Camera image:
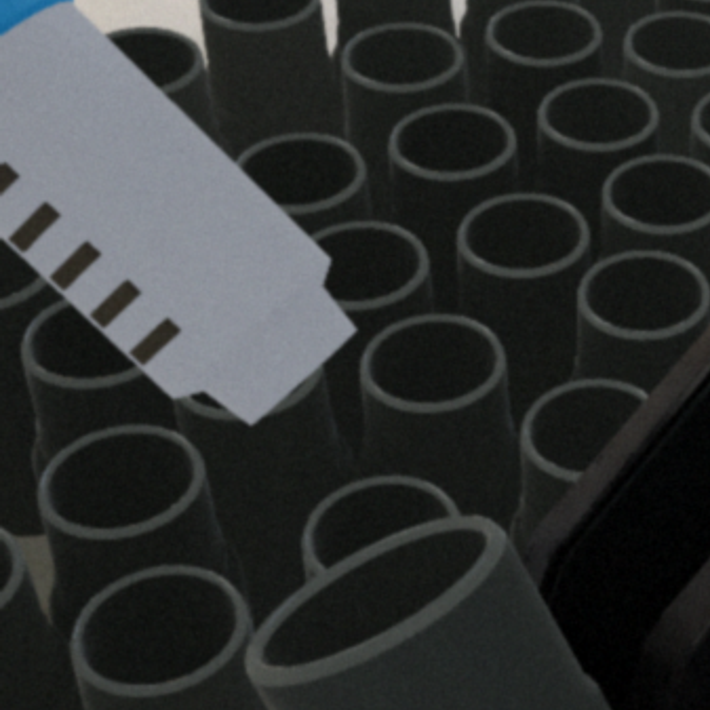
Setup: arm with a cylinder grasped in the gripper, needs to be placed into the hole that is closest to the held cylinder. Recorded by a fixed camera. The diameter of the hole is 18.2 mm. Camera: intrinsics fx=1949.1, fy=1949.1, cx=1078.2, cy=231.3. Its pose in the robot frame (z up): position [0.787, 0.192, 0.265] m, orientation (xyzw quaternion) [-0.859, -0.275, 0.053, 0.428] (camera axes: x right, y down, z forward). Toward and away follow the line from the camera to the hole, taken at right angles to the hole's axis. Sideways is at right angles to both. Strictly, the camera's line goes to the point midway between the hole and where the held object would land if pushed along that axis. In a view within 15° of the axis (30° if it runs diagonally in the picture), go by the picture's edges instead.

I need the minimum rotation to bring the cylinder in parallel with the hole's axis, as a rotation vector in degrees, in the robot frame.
[-7, 17, -5]

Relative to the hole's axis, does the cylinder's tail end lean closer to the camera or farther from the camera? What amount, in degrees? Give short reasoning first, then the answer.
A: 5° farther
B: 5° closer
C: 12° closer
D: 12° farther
If it were straight, the cylinder would be seen about 76° from end-on
It's seen about 88° from end-on
Its tail end leans 88 - 76 = 12° farther from the camera, so its leading end points closer to the camera
Answer: D

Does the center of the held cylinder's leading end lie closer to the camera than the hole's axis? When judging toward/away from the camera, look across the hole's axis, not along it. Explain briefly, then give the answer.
Leading end at (304, 377), hole at (373, 590)
Gap along the axis ≈ 18.1 mm
Pushed straight in, it lands at (420, 578)
Its miss has a component of 13.1 px closer to the camera
Scale that way ≈ 4.44 px/mm
Offset = 13.1 / 4.44 = 3.0 mm
Answer: yes

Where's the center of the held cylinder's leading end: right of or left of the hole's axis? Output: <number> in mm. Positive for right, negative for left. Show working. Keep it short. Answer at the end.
Leading end at (304, 377), hole at (373, 590)
Gap along the axis ≈ 18.1 mm
Pushed straight in, it lands at (420, 578)
Its miss has a component of 47.2 px right
Scale that way ≈ 14.03 px/mm
Offset = 47.2 / 14.03 = 3.4 mm
Answer: 3.4

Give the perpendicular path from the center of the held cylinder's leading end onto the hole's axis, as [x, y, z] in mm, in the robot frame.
[-3.4, -1.7, -2.3]

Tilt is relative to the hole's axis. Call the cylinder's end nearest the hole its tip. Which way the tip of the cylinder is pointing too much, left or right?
It points too much to the right.

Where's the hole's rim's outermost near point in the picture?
(393, 627)

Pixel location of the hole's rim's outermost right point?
(483, 527)

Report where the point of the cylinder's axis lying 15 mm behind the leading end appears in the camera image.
(149, 227)

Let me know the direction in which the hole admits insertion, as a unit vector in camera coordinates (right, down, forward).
[0.36, 0.87, 0.33]

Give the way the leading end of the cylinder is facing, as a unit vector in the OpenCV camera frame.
[0.65, 0.73, 0.23]
